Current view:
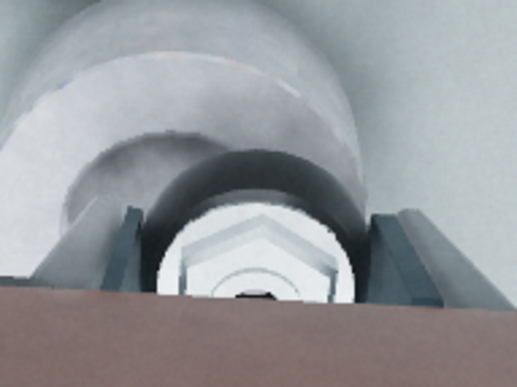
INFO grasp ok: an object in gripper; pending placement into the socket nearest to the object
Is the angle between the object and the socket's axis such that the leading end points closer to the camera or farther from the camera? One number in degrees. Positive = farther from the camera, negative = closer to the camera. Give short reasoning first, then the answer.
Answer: Leading end at (254, 255)
10 mm back along its center line: (254, 293)
If it were straight, that would be at (256, 297)
The difference has a component of 4.0 px closer to the camera
At about 6.89 px/mm, that's 4.0 / 6.89 = 0.6 mm
Its rear end leans asin(0.6 / 10) = 3° that way, so its leading end points farther from the camera
=> 3
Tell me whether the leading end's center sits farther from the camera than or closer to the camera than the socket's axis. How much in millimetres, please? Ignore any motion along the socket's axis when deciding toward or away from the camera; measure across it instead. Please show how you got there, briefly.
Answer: Leading end at (254, 255), socket at (173, 234)
Gap along the axis ≈ 14.3 mm
Pushed straight in, it lands at (252, 201)
Its miss has a component of 33.5 px closer to the camera
Scale that way ≈ 6.29 px/mm
Offset = 33.5 / 6.29 = 5.3 mm
=> 5.3 mm closer
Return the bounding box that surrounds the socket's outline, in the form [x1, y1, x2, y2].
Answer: [59, 132, 287, 328]
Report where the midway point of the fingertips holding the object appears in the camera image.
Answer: (252, 289)
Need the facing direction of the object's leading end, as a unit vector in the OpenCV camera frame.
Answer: [0.10, -0.45, 0.89]
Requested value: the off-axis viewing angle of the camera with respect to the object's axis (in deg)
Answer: 28
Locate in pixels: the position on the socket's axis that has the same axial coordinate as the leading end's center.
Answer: (170, 289)
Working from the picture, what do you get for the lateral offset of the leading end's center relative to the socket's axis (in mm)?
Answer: 12.1
